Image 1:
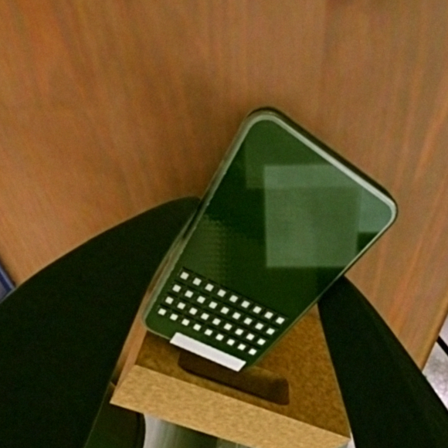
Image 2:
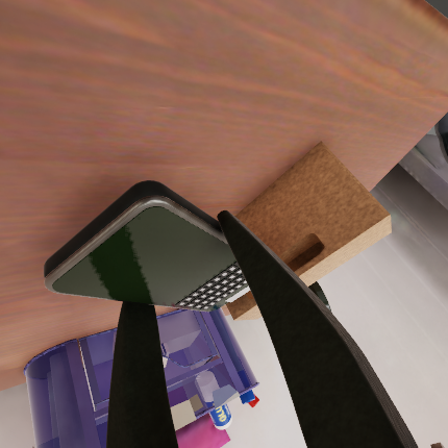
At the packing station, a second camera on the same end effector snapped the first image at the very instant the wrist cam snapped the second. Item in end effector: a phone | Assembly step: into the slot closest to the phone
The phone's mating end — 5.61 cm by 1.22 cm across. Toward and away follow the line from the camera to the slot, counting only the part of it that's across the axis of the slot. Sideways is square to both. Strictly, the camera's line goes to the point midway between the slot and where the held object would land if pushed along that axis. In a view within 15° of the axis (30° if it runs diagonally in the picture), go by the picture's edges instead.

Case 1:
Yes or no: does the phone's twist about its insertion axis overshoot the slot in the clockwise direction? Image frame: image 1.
Yes
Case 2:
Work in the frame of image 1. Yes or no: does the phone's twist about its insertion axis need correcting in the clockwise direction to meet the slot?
No
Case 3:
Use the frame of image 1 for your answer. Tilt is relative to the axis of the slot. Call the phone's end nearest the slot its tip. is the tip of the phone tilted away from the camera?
no
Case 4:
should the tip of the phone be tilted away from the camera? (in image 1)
yes
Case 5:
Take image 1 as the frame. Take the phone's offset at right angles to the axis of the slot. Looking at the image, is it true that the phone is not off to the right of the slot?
Yes
